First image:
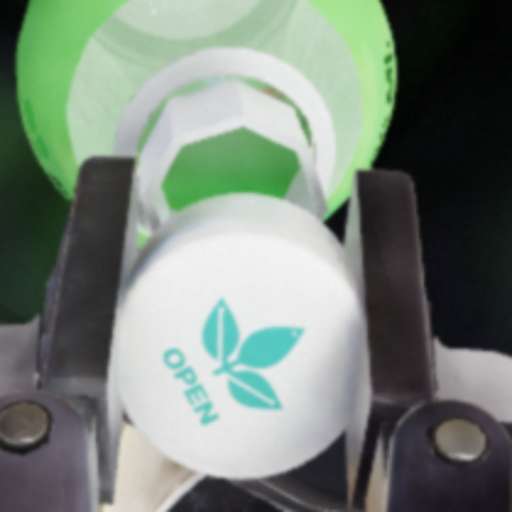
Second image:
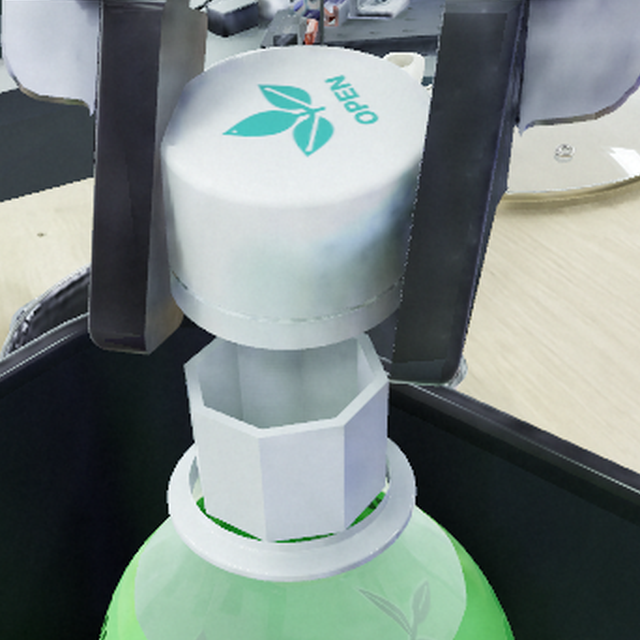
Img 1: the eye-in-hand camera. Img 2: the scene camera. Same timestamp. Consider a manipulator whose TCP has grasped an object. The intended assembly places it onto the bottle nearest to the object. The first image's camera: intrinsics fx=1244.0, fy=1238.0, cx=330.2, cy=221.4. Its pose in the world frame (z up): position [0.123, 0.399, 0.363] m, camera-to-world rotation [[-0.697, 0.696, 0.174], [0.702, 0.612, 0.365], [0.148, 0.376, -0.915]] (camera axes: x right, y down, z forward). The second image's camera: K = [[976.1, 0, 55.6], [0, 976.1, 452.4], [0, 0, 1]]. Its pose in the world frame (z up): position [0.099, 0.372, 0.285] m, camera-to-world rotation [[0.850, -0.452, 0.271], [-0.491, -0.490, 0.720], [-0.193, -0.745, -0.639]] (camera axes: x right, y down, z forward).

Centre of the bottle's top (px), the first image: (236, 204)
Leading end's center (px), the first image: (242, 305)
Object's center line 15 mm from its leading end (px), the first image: (242, 343)
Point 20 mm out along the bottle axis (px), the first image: (249, 267)
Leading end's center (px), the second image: (288, 265)
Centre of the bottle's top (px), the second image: (281, 372)
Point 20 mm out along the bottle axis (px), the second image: (273, 224)
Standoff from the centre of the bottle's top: 8.4 mm
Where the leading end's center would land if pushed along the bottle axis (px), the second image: (291, 322)
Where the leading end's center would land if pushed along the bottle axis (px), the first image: (237, 278)
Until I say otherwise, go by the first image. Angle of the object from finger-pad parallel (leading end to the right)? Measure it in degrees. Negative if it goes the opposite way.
0.3
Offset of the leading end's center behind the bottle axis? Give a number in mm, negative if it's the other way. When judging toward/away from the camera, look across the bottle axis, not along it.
10.5
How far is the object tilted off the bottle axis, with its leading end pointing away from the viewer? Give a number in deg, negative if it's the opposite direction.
9.7
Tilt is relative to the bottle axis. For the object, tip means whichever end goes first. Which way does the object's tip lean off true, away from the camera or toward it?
Away
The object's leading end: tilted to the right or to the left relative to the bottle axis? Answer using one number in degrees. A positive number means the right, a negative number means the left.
2.9
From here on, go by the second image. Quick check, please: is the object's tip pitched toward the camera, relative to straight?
No
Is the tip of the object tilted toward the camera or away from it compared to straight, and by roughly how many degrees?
Away from the camera, 9.6°
